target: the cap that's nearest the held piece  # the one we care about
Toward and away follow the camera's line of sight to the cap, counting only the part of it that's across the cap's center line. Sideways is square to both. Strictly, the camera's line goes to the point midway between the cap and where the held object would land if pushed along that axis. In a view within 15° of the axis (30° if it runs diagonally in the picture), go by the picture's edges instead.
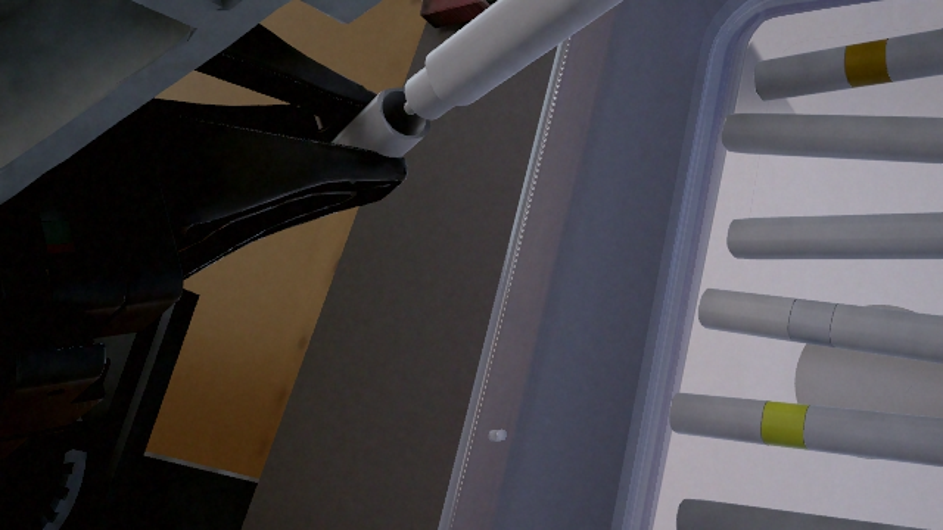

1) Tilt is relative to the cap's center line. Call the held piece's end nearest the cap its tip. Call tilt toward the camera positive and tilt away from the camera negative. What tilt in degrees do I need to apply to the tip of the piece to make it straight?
-3°
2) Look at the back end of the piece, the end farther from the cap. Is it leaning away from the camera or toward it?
Away
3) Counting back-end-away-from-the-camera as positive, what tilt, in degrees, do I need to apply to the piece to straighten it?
-3 degrees
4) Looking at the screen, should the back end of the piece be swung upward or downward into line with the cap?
upward
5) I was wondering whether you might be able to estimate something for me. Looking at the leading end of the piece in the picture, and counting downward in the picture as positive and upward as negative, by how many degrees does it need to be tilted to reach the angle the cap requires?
+5°
